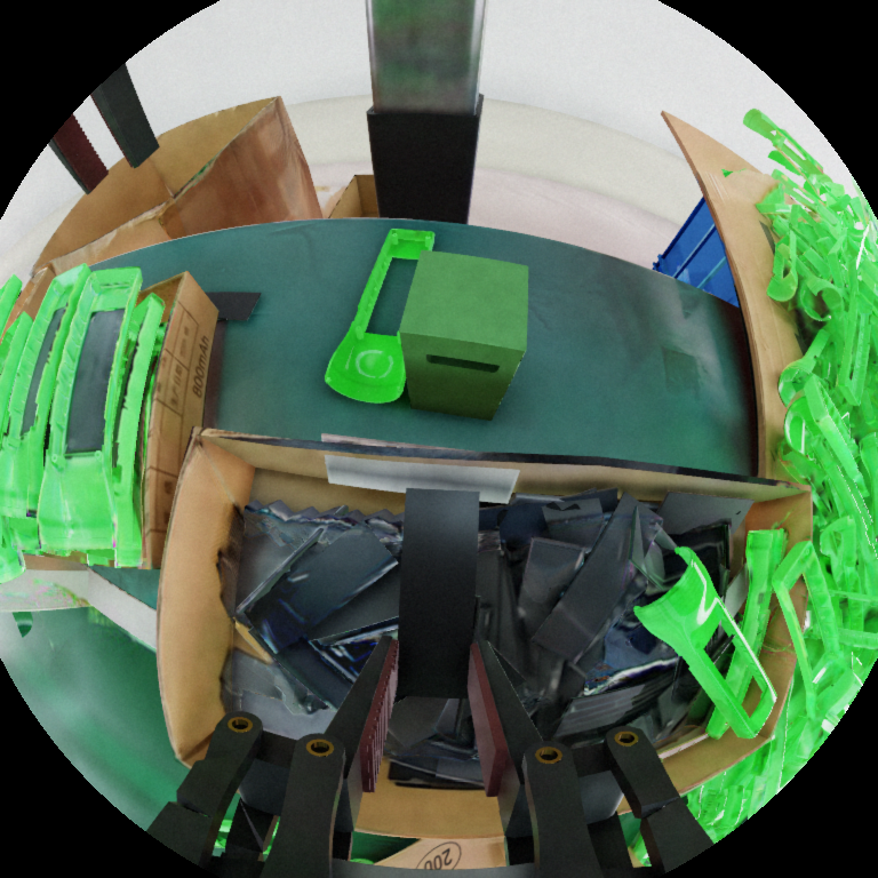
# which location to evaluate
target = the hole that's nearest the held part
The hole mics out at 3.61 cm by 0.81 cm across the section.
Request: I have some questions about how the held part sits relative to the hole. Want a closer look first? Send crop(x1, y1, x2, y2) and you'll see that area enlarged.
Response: crop(200, 200, 700, 700)
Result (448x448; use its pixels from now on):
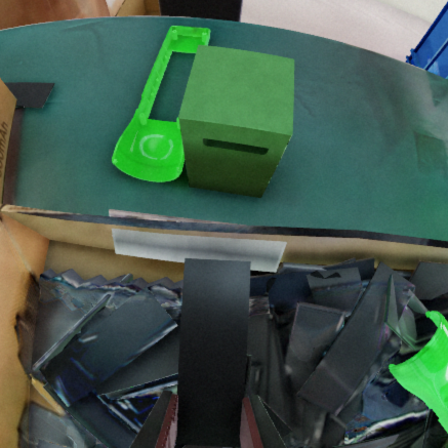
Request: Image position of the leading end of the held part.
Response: (217,260)
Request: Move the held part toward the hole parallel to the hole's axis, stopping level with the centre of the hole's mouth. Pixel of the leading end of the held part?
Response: (235,144)
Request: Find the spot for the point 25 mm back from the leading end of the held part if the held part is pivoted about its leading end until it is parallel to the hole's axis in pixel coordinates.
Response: (209,312)
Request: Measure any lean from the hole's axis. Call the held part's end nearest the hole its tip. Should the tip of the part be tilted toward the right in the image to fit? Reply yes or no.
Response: yes
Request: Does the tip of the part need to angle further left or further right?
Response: Further right
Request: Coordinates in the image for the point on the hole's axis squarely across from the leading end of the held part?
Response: (217,261)
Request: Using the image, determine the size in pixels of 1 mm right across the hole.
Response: 1.8
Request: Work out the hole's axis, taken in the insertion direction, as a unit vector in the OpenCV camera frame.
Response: [0.15, -0.95, 0.28]
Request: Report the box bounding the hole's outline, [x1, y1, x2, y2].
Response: [202, 138, 269, 154]
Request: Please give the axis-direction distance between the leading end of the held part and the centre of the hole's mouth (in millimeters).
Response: 62.7
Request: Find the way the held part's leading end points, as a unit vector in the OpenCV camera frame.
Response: [0.05, -0.96, 0.27]
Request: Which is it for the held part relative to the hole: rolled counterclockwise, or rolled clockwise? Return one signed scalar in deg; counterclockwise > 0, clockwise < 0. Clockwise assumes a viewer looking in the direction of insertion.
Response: 2
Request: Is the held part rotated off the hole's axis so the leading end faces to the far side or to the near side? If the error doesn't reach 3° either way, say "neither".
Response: neither
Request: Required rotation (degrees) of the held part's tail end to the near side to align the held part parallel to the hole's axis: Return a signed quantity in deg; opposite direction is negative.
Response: 1
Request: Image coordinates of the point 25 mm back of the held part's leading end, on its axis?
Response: (215,313)
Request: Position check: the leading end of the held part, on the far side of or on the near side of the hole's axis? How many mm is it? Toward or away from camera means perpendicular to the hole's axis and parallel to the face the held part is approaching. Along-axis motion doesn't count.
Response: 2.8 mm to the near side
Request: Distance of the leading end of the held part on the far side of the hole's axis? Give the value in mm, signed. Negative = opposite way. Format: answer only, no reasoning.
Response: -2.8
